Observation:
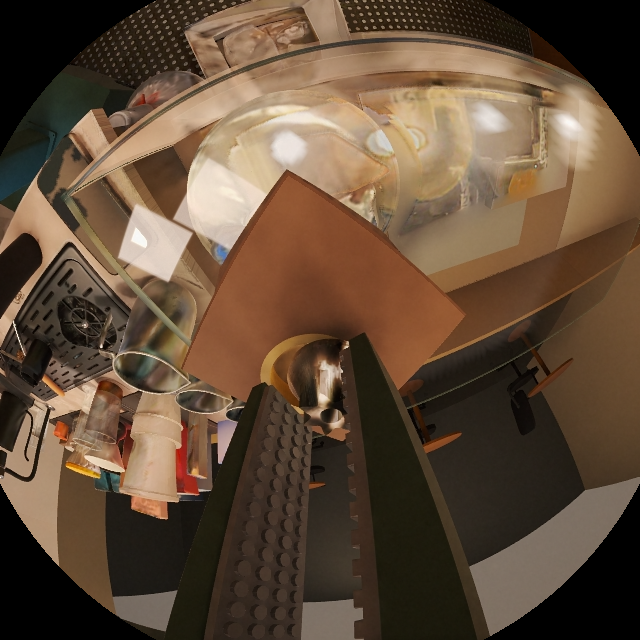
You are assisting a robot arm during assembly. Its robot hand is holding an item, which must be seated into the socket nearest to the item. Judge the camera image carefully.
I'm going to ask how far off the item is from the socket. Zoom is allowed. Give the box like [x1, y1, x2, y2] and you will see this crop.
[230, 260, 450, 480]
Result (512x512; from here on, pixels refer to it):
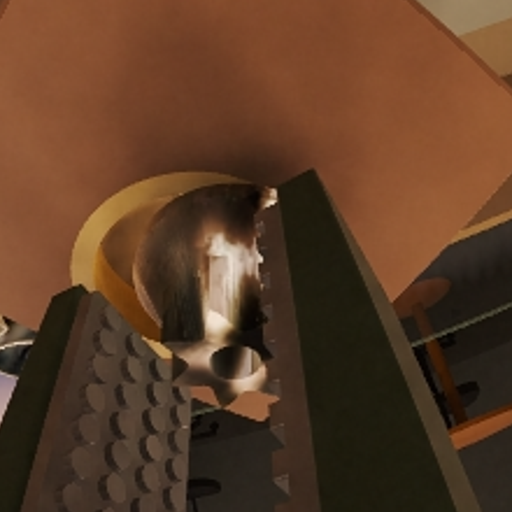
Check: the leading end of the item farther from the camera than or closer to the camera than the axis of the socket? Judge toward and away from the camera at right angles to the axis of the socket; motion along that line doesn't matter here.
Closer
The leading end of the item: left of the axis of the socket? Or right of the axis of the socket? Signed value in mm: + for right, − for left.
6
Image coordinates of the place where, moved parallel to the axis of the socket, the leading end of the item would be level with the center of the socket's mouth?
(230, 249)
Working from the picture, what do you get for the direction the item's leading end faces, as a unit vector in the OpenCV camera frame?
[0.02, -0.43, 0.90]
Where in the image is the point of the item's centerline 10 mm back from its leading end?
(234, 316)
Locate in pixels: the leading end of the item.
(233, 266)
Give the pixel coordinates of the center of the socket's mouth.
(191, 277)
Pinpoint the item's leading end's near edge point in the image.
(224, 183)
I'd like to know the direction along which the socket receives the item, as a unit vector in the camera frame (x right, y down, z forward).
[-0.07, -0.43, 0.90]
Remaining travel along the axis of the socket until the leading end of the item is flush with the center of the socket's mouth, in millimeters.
4 mm
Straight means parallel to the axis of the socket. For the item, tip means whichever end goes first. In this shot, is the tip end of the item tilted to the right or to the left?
It's tilted to the right.
